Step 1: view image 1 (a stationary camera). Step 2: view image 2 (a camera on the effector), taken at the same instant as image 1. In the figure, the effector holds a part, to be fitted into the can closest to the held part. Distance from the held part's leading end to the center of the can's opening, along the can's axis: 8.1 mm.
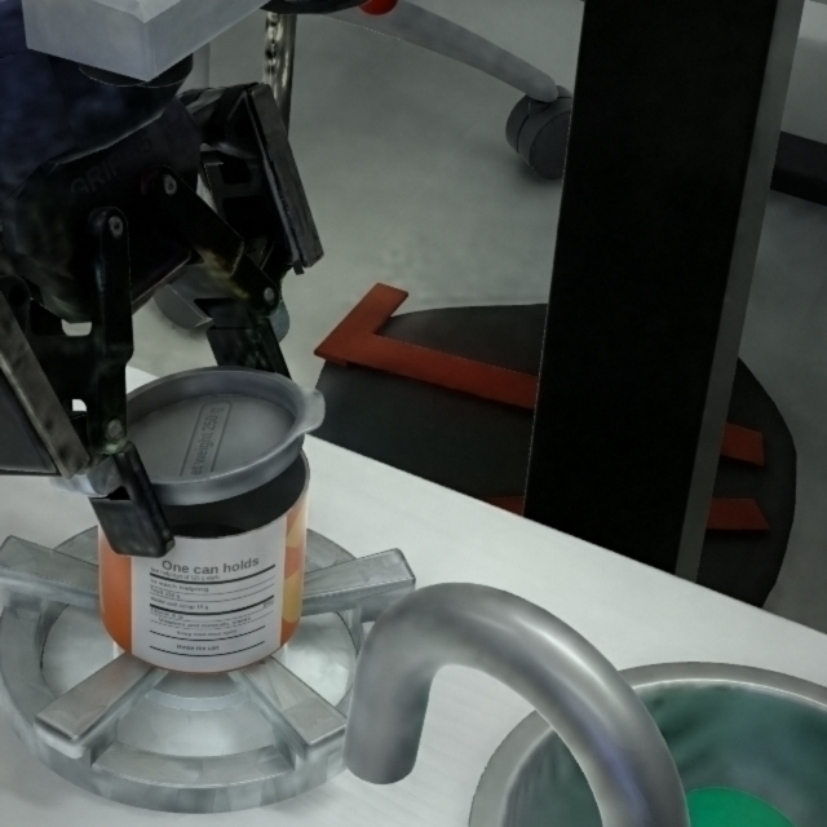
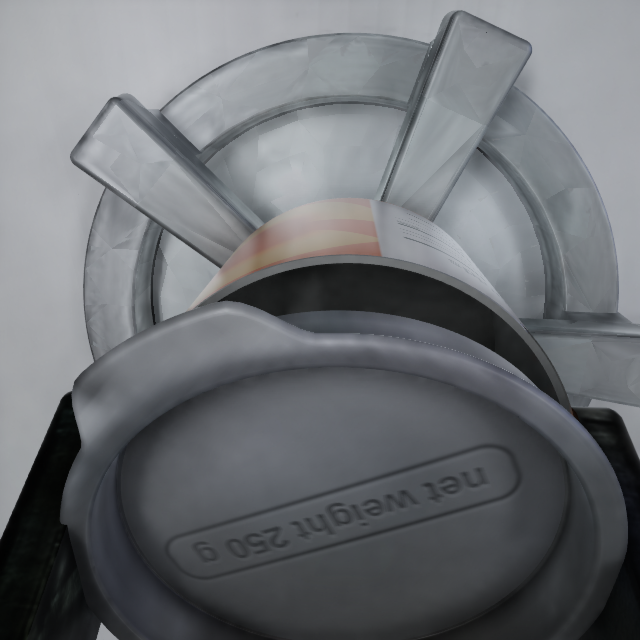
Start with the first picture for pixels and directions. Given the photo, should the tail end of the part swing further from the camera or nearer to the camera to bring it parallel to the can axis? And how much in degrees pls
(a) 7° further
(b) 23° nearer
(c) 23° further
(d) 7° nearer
d
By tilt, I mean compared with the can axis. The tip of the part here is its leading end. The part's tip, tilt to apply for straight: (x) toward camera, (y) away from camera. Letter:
y
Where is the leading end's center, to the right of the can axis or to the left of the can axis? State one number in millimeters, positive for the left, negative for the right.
0
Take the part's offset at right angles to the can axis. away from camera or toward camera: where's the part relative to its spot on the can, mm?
away from camera, 1 mm
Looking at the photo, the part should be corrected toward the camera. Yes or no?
Yes
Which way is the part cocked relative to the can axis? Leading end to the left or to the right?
Right
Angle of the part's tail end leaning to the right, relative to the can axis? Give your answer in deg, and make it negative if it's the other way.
-11
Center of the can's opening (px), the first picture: [204, 471]
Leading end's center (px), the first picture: [205, 448]
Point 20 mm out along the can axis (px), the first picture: [205, 419]
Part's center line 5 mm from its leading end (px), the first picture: [202, 434]
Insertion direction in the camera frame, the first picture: [-0.07, 0.79, 0.61]
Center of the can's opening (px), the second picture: [347, 474]
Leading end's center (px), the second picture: [339, 508]
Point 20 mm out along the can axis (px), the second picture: [346, 569]
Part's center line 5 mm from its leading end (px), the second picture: [339, 539]
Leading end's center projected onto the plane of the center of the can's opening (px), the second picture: [340, 475]
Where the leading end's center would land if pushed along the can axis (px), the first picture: [205, 469]
